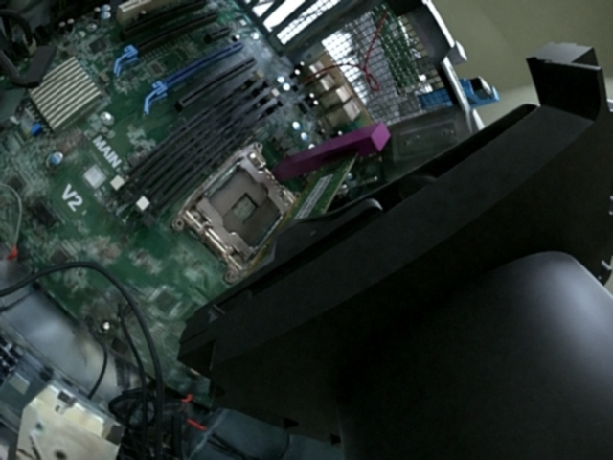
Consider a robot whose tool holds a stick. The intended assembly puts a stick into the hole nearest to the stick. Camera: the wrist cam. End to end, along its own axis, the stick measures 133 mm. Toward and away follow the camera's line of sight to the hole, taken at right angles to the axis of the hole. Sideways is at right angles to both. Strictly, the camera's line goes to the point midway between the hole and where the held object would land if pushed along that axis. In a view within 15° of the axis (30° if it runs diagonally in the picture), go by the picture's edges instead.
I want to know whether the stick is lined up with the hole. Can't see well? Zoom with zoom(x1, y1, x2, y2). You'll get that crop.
zoom(250, 120, 380, 250)
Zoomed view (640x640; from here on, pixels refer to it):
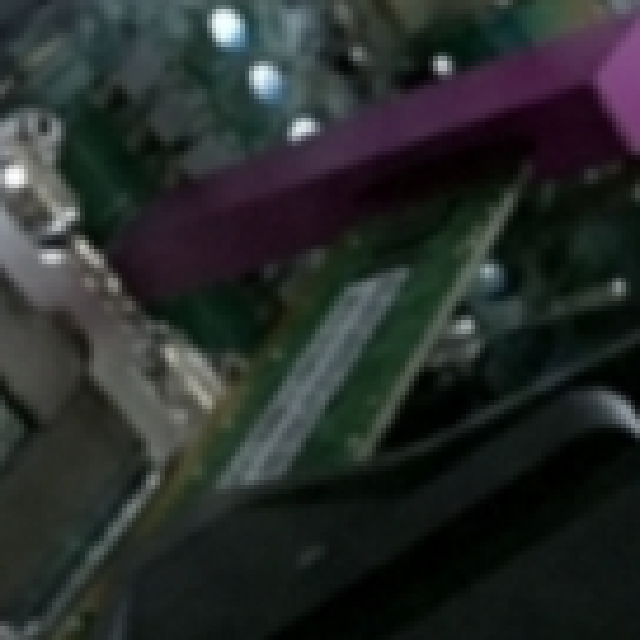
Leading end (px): x=433, y=200
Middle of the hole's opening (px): x=440, y=172
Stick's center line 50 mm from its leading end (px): x=268, y=457
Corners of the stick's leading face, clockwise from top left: x=342, y=230, x=527, y=160, x=533, y=169, x=348, y=238
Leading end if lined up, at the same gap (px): x=424, y=192
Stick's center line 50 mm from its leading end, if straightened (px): x=228, y=461
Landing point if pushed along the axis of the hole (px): x=449, y=180
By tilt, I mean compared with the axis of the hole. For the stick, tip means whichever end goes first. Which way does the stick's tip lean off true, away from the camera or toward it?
Away
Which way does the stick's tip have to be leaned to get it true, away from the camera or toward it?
Toward
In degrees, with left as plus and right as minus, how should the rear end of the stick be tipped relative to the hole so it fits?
+3°
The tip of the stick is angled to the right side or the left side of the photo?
It is angled to the left side.
